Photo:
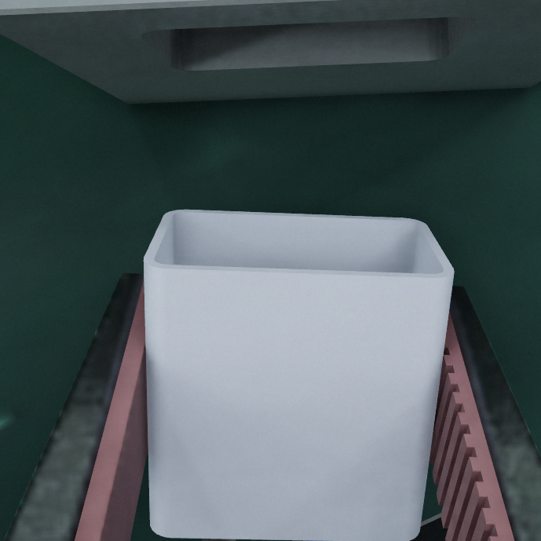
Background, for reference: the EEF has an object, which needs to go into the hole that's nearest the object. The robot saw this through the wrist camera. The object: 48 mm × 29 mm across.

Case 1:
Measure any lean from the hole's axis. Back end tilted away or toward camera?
away
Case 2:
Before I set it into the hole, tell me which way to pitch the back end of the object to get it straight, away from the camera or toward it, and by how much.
Toward the camera by 17°
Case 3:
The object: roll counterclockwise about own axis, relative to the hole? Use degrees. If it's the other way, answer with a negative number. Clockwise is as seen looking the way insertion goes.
-3
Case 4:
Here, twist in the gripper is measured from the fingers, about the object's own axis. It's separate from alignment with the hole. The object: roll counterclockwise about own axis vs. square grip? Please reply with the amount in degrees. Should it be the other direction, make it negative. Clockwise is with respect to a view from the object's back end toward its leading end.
0
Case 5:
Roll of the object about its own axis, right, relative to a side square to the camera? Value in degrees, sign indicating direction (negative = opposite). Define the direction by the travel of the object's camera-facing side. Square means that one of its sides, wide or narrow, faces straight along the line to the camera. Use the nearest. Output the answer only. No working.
3
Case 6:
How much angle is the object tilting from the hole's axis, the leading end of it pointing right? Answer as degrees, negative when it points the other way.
5
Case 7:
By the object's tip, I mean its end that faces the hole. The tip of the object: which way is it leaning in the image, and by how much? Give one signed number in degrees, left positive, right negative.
-5°
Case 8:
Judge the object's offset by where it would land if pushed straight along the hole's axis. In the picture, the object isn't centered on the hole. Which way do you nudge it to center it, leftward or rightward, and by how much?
Rightward, 3.0 mm
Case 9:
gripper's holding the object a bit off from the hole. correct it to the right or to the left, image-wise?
to the right
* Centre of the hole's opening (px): [308, 47]
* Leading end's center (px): [298, 240]
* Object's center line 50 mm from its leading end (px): [285, 485]
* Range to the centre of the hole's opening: 12.5 cm
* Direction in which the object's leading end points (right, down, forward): [0.05, -0.94, -0.34]
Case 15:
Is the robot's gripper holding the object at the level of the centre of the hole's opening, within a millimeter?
No
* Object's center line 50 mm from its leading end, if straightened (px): [308, 531]
